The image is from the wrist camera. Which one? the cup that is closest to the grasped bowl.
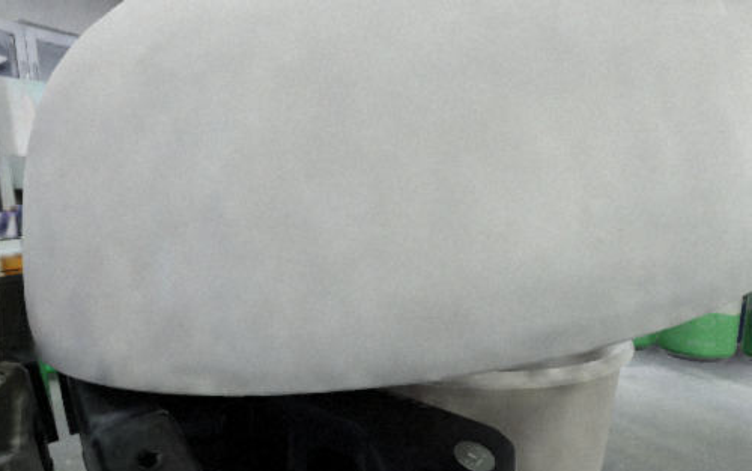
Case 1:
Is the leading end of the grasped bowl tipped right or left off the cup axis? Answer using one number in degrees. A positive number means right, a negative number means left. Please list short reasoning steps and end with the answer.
Leading end at (357, 257)
50 mm back along its center line: (331, 67)
If it were straight, that would be at (355, 66)
The difference has a component of 21.7 px left
At about 3.89 px/mm, that's 21.7 / 3.89 = 5.6 mm
Its top leans asin(5.6 / 50) = 6° that way, so its leading end points right
Answer: 6

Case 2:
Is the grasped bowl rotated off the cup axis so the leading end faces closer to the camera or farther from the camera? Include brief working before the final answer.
If it were straight, the grasped bowl would be seen about 83° from end-on
It's seen about 79° from end-on
Its top leans 83 - 79 = 4° closer to the camera, so its leading end points farther from the camera
Answer: Farther

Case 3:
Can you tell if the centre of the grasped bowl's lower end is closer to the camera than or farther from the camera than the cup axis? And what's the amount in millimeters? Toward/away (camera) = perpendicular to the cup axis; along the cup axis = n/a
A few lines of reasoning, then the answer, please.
Leading end at (357, 257), cup at (453, 325)
Gap along the axis ≈ 23.7 mm
Pushed straight on, it lands at (358, 338)
Its miss has a component of 15.1 px closer to the camera
Scale that way ≈ 0.85 px/mm
Offset = 15.1 / 0.85 = 17.8 mm
Answer: 17.8 mm closer
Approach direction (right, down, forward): [0.05, 0.98, 0.19]
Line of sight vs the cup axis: 76 deg
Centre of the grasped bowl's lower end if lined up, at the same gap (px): (455, 248)
